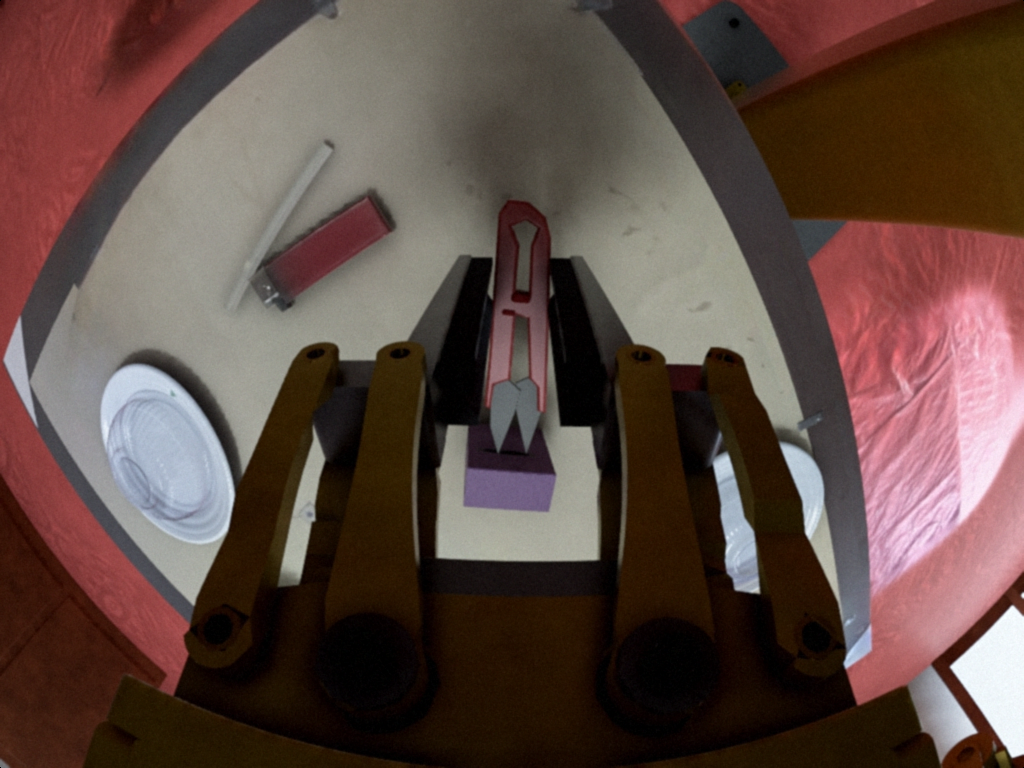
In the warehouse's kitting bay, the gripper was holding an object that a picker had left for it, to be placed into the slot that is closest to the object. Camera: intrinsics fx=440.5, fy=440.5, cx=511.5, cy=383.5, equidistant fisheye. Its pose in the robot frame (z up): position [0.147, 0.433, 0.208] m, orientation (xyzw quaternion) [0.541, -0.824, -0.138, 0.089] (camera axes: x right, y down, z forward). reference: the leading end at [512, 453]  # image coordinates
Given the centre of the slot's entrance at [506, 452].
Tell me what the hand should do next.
Tilt the object's tail end 4 deg to the right and 9 deg further from the camera, pivoting on its leading end. Shift the object 2.5 mm to the left and 9.1 mm further from the camera. Then push it straight in.

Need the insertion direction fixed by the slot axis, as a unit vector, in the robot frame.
[-0.86, 0.52, 0.00]

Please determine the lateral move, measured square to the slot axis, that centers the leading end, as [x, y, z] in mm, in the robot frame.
[1.0, 1.7, -9.2]

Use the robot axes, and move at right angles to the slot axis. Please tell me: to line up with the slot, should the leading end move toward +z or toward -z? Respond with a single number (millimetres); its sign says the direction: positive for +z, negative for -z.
-9.2

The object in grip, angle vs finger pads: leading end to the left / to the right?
left
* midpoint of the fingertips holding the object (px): [520, 285]
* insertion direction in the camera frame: [-0.13, 0.94, 0.32]
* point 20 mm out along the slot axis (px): [512, 412]
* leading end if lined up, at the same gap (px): [507, 443]
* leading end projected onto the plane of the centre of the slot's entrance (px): [510, 462]
